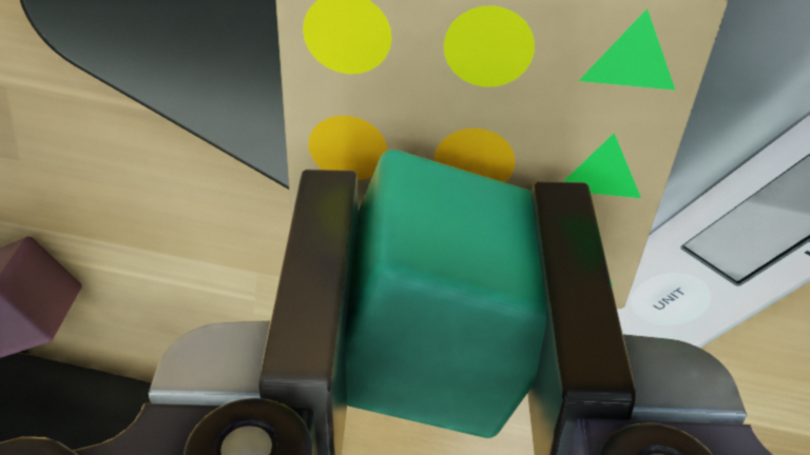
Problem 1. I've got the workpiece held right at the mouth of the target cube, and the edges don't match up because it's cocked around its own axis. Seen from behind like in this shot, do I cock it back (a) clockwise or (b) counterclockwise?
b

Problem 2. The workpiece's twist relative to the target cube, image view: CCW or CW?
CW

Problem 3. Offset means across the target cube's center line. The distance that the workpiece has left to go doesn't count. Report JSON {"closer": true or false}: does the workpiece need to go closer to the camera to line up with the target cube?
{"closer": true}

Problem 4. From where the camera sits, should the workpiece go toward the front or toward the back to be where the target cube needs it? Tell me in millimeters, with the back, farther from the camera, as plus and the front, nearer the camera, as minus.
-9.9 mm

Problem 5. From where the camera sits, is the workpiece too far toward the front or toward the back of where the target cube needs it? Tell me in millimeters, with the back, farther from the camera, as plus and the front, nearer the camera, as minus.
+9.9 mm

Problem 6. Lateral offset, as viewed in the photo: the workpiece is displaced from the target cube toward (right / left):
Left

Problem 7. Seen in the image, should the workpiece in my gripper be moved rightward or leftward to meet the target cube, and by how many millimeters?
Rightward, 4.1 mm

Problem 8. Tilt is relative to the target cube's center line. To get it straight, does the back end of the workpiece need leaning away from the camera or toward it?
Away from the camera

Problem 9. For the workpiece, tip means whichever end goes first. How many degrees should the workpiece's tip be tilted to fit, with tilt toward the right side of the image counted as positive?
5.0°

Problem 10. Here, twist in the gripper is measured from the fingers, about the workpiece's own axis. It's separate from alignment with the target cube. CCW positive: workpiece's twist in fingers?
-18.2°
